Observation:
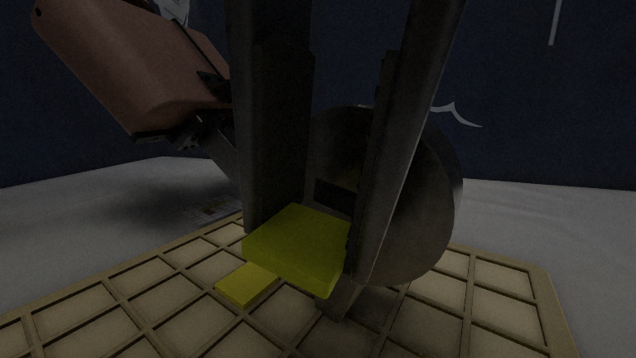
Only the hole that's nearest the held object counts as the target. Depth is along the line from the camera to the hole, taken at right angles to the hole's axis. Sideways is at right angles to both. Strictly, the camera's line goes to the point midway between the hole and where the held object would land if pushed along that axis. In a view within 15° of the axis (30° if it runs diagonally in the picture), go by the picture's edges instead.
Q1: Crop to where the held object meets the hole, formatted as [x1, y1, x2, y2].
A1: [190, 80, 420, 310]
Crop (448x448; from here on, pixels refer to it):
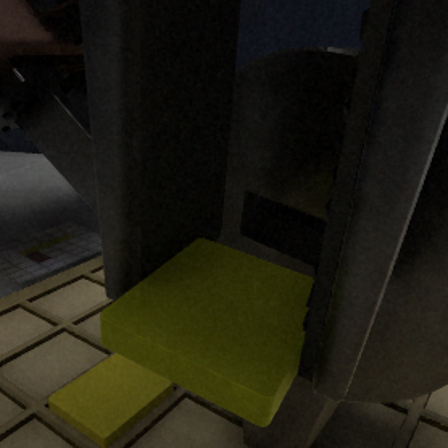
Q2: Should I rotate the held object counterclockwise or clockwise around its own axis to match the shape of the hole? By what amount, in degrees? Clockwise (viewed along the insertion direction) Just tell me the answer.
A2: 1 degree counterclockwise
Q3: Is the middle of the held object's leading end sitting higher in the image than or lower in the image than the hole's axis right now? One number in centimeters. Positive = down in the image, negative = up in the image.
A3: 0.05
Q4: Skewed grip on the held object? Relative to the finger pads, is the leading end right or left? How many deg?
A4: 0 degrees
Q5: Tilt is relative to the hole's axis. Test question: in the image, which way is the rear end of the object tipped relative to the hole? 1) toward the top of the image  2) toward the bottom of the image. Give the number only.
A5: 2
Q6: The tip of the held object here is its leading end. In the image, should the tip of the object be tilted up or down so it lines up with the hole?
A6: down
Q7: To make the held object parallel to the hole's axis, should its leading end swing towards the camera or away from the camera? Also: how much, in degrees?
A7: 4 degrees towards
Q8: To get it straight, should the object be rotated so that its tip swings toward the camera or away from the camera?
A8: Toward the camera
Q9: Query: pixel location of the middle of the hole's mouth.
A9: [305, 238]
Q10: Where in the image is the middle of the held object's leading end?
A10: [262, 271]
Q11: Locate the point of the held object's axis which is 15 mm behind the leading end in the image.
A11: [217, 322]
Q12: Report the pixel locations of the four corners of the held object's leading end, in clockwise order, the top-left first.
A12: [199, 235], [336, 285], [331, 311], [197, 259]
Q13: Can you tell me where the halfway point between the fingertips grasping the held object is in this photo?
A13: [250, 293]
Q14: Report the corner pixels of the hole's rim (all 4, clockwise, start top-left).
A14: [245, 189], [386, 243], [373, 292], [239, 234]
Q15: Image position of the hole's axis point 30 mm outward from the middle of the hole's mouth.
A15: [205, 306]
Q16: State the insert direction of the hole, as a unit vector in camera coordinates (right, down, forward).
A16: [0.57, -0.25, 0.78]
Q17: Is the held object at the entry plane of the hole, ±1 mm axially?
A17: No
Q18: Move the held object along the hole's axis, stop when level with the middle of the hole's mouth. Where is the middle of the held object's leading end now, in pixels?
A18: [306, 240]
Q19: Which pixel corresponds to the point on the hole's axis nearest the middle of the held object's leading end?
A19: [260, 269]
